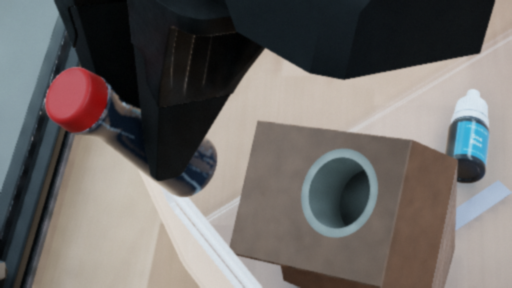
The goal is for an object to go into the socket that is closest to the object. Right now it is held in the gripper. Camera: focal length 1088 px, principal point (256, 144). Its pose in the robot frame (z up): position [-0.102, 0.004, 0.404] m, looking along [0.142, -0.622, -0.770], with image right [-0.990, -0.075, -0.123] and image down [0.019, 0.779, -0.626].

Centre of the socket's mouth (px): (338, 192)
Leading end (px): (190, 166)
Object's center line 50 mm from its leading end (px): (94, 110)
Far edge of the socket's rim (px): (310, 184)
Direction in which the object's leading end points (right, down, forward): [0.53, 0.35, 0.77]
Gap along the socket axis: 67 mm
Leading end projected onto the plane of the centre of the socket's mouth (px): (302, 200)
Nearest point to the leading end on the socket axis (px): (229, 156)
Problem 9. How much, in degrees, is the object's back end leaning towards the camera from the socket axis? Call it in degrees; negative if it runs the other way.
0.9
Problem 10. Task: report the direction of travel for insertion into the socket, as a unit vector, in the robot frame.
[-0.47, -0.37, -0.80]
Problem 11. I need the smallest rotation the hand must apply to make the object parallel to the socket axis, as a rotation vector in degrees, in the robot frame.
[-7, 5, 2]
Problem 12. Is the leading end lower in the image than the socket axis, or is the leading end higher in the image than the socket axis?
Lower
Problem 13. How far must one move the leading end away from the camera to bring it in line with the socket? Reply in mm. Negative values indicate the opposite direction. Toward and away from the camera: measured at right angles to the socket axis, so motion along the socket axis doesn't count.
-15
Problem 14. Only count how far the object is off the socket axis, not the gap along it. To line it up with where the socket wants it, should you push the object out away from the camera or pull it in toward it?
Pull in
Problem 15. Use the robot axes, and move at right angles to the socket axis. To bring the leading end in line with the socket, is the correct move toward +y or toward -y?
+y
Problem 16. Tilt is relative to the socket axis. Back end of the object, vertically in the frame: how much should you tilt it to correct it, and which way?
8.9°, down
